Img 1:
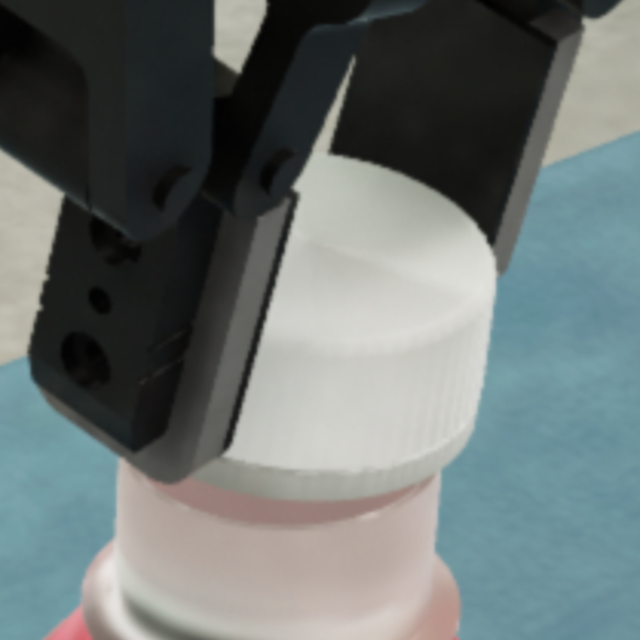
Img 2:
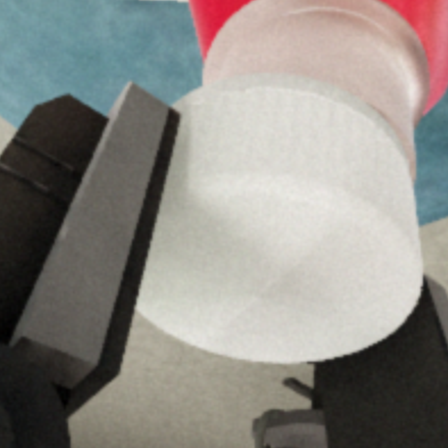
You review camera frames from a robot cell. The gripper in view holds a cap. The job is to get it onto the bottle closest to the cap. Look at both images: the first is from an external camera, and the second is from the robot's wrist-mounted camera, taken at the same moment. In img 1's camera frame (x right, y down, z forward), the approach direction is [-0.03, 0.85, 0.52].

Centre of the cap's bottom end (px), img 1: (285, 393)
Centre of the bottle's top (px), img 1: (281, 442)
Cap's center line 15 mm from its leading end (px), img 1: (300, 277)
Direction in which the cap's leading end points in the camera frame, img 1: [-0.10, 0.83, 0.55]
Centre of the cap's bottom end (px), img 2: (271, 190)
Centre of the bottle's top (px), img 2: (301, 178)
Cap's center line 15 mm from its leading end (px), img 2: (262, 268)
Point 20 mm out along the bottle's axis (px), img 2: (288, 287)
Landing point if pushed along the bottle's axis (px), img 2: (273, 174)
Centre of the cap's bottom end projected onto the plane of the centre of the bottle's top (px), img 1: (283, 420)
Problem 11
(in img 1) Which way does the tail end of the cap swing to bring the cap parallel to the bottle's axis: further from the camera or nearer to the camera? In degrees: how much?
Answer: Further, 2 deg
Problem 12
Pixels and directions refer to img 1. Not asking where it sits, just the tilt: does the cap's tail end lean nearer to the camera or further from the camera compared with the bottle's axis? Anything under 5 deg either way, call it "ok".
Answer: ok
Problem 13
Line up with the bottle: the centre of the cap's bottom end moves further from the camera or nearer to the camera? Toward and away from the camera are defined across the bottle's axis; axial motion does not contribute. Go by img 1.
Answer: Nearer
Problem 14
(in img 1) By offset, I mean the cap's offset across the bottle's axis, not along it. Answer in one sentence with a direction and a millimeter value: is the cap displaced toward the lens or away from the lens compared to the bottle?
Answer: It is displaced 4.4 mm away from the lens.
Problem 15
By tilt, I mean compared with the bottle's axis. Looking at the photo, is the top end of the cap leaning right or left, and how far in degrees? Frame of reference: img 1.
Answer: Right, 4°
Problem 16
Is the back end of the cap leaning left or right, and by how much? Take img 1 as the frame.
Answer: Right, 4°
